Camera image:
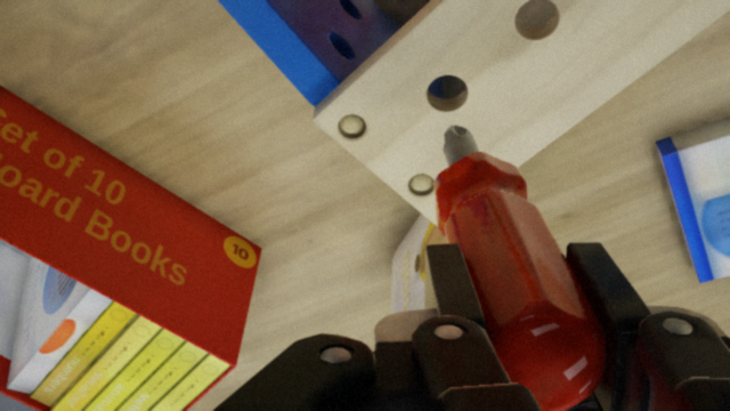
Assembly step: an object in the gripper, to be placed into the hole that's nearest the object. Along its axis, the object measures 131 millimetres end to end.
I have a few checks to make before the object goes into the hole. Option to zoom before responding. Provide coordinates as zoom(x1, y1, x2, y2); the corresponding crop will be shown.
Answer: zoom(340, 40, 550, 250)
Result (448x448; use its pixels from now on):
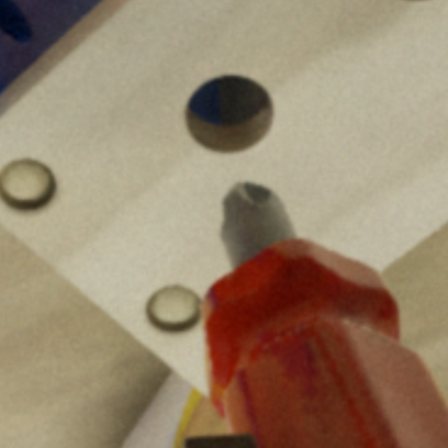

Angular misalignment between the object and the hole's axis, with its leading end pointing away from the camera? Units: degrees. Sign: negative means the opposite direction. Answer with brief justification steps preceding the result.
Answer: If it were straight, the object would be seen about 32° from end-on
It's seen about 21° from end-on
Its tail end leans 32 - 21 = 11° toward the camera, so its leading end points away from the camera
Answer: 11

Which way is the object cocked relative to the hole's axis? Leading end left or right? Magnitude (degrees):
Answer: 5° left

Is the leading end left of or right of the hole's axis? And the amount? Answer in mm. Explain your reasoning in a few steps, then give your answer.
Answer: Leading end at (242, 193), hole at (229, 115)
Gap along the axis ≈ 29.1 mm
Pushed straight in, it lands at (232, 102)
Its miss has a component of 4.4 px right
Scale that way ≈ 5.98 px/mm
Offset = 4.4 / 5.98 = 0.7 mm
Answer: 0.7 mm right

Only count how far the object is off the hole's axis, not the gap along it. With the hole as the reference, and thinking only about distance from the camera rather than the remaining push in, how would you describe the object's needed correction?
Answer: Further from the camera

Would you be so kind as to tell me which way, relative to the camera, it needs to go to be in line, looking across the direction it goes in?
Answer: Away from the camera
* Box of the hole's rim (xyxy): [186, 75, 273, 152]
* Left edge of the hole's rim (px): (186, 120)
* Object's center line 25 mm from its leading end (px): (264, 251)
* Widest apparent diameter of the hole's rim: 88 px
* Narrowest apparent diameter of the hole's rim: 76 px
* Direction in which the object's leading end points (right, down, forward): [-0.02, -0.41, 0.91]
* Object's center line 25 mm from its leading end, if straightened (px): (251, 285)
